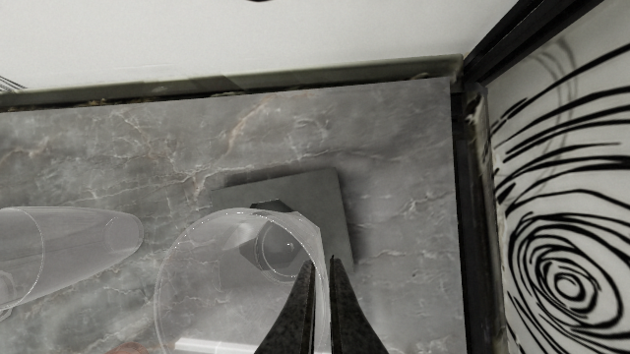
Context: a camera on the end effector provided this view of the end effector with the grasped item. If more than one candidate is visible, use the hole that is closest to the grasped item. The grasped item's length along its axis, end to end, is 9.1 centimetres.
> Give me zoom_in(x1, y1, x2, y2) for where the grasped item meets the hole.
zoom_in(180, 150, 370, 340)
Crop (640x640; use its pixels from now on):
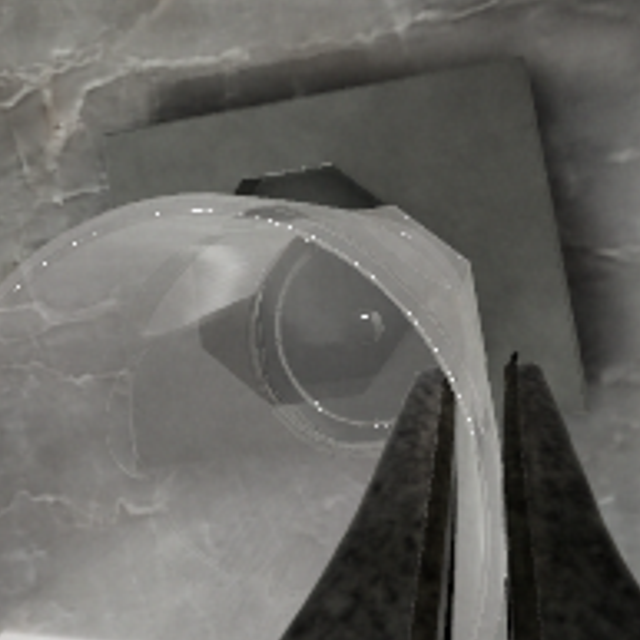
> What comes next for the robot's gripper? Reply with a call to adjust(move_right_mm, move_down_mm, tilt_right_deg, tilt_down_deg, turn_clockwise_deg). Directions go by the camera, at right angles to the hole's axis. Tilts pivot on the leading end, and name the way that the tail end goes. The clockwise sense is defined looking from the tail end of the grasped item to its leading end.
adjust(-19.6, -10.5, 0, 0, 0)
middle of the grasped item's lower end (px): [367, 324]
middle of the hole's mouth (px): [301, 283]
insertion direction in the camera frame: [0.12, 0.10, 0.99]
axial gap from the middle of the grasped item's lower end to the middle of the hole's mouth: 1 mm
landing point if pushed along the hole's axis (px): [369, 323]
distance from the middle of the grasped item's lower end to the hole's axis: 22 mm
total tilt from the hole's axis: 0 degrees
